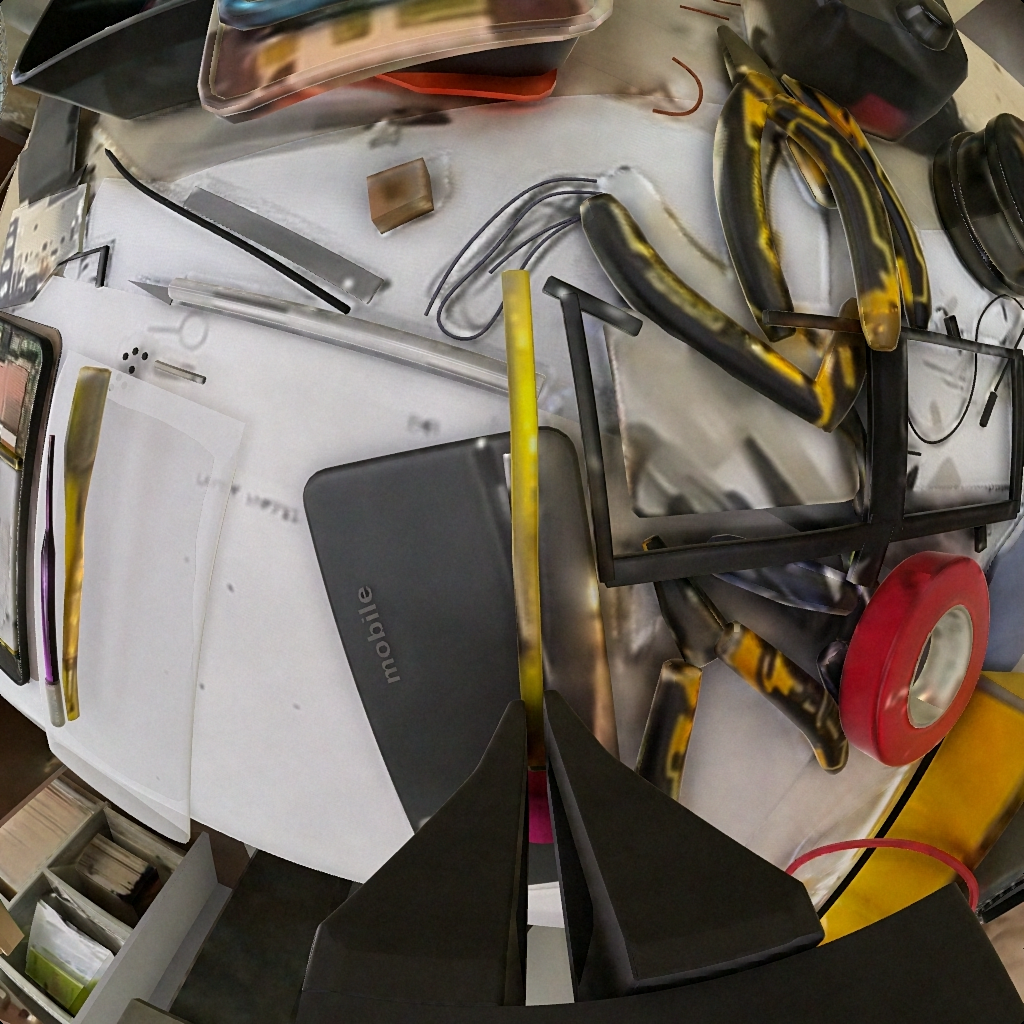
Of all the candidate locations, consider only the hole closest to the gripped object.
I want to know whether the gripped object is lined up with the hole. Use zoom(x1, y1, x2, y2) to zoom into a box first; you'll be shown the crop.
zoom(460, 670, 620, 830)
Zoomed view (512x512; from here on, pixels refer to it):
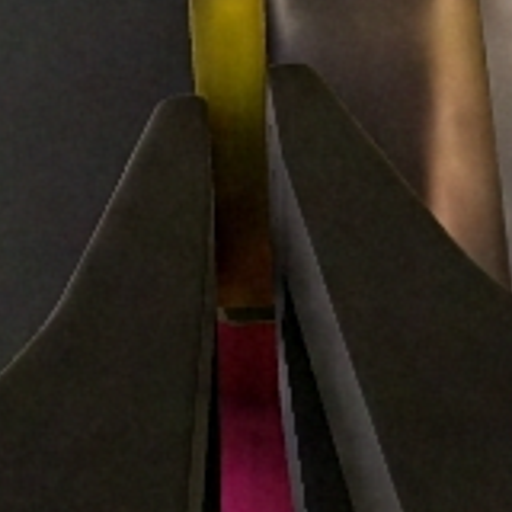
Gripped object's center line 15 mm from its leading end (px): (239, 154)
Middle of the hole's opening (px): (265, 306)

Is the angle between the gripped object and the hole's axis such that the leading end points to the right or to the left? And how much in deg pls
Left, 1°
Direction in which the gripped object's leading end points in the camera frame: [0.05, 0.96, 0.27]

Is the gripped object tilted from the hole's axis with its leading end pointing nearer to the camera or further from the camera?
Further
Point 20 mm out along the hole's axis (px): (253, 91)
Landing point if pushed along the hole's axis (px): (244, 303)
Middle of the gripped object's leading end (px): (244, 299)
